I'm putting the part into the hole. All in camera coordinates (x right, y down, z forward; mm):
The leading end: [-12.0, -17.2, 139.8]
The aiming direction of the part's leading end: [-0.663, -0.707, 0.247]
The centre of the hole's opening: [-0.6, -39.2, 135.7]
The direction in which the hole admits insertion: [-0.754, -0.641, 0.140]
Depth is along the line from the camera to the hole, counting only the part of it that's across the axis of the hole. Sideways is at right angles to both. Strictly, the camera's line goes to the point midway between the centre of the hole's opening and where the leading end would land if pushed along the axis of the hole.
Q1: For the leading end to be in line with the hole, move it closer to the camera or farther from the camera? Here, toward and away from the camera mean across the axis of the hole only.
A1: Closer

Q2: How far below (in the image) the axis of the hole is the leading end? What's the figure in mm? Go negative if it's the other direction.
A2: 25

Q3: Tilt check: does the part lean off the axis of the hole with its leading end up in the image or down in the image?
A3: Up

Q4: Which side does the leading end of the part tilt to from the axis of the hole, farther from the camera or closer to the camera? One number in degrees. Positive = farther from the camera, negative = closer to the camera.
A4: 7
